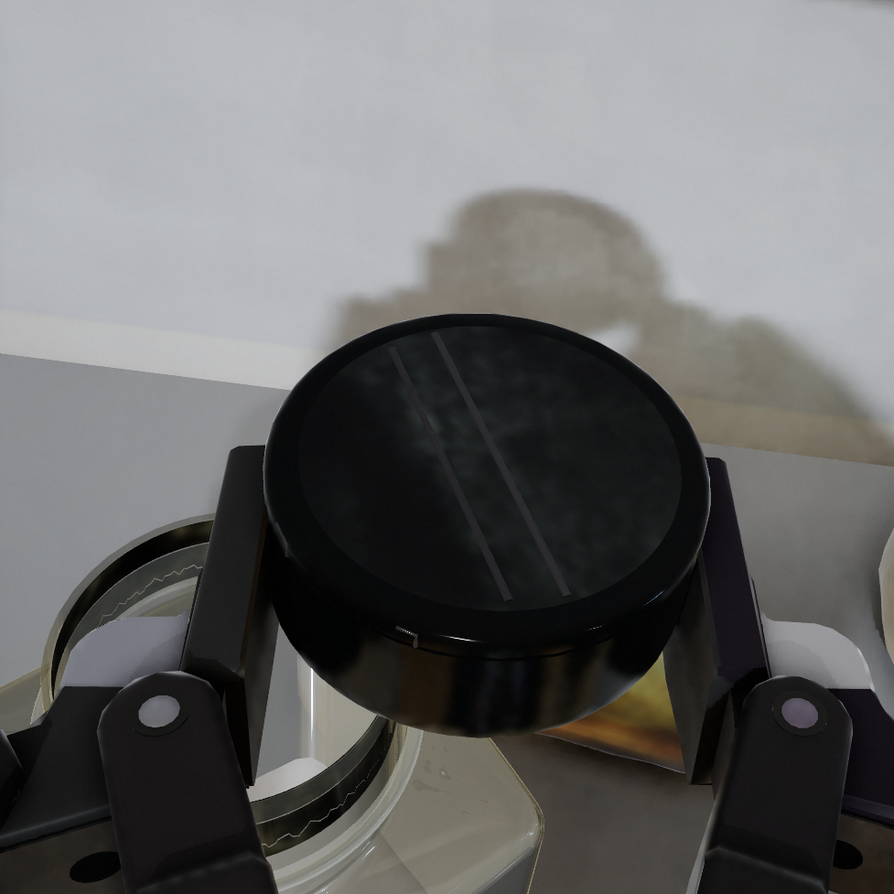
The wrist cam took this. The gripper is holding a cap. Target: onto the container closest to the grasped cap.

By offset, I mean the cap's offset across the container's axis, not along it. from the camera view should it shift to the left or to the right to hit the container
to the left
